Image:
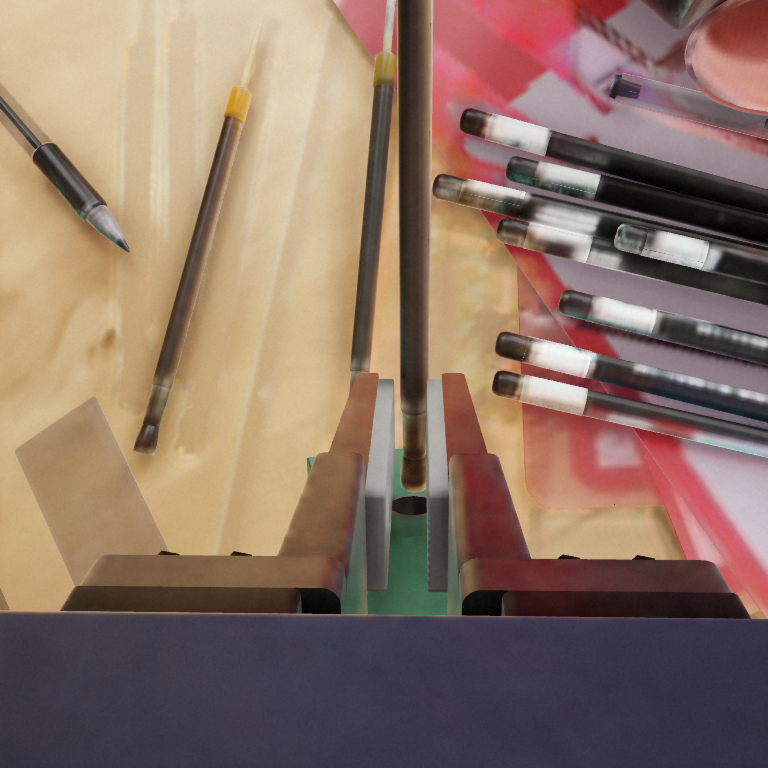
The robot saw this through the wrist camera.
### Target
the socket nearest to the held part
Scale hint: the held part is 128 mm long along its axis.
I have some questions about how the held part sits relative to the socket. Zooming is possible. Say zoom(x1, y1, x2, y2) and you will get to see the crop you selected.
zoom(310, 320, 530, 540)
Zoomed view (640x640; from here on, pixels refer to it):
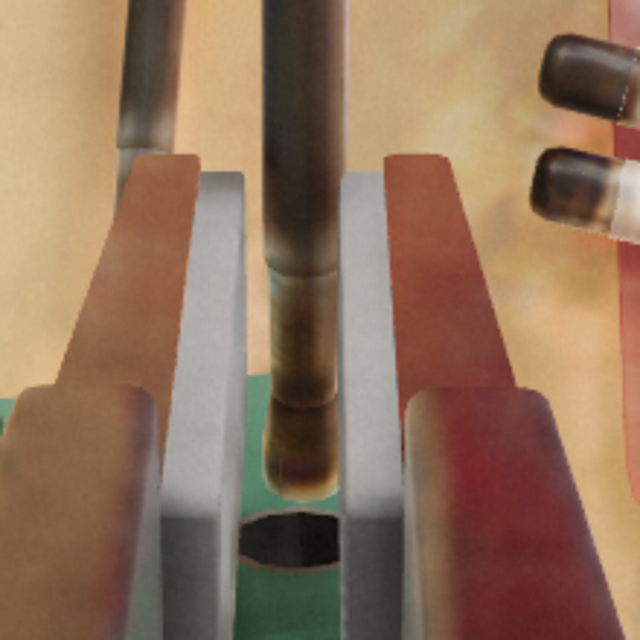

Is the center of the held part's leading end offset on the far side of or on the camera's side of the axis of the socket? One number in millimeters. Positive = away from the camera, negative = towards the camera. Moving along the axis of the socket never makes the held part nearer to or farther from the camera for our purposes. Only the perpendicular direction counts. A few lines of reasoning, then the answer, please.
Leading end at (304, 476), socket at (298, 539)
Gap along the axis ≈ 4.0 mm
Pushed straight in, it lands at (304, 527)
Its miss has a component of 11.7 px away from the camera
Scale that way ≈ 5.85 px/mm
Offset = 11.7 / 5.85 = 2.0 mm
Answer: 2.0

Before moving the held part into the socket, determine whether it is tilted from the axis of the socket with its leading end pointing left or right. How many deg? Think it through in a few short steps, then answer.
Leading end at (304, 476)
30 mm back along its center line: (304, 113)
If it were straight, that would be at (297, 71)
The difference has a component of 6.2 px right
At about 14.92 px/mm, that's 6.2 / 14.92 = 0.4 mm
Its rear end leans asin(0.4 / 30) = 1° that way, so its leading end points left
Answer: Left, 1°

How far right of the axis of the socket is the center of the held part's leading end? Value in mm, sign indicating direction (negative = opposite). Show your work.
Leading end at (304, 476), socket at (298, 539)
Gap along the axis ≈ 4.0 mm
Pushed straight in, it lands at (304, 527)
Its miss has a component of 6.9 px right
Scale that way ≈ 13.94 px/mm
Offset = 6.9 / 13.94 = 0.5 mm
Answer: 0.5

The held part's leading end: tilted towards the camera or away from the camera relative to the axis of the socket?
Away

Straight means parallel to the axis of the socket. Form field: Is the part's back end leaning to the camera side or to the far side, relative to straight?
The back end leans 14° to the camera side.
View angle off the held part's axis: 52°
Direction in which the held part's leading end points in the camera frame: [0.02, 0.85, 0.52]
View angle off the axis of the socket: 65°
